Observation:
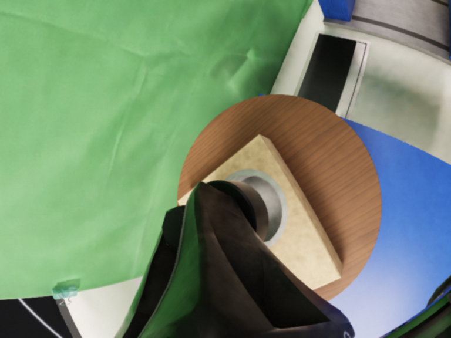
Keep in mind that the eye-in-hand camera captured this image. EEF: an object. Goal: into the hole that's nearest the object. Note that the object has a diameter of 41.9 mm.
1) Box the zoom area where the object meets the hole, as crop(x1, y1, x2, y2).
crop(120, 120, 310, 310)
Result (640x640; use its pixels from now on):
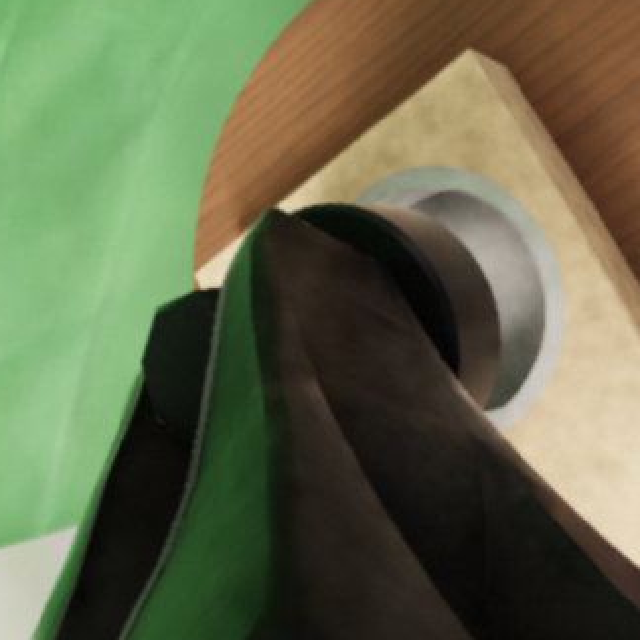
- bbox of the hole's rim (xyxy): [328, 185, 545, 428]
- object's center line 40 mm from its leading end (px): (208, 372)
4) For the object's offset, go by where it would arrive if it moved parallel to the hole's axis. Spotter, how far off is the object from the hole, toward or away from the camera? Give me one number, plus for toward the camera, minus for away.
-2.8 mm
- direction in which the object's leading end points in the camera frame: [0.56, 0.06, 0.82]
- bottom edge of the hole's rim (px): (453, 428)
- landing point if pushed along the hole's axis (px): (417, 325)
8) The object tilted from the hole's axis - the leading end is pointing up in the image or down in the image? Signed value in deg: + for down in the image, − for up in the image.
-1
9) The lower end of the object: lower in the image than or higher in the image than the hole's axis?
lower
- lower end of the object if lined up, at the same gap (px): (395, 315)
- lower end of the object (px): (384, 332)
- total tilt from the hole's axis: 1°
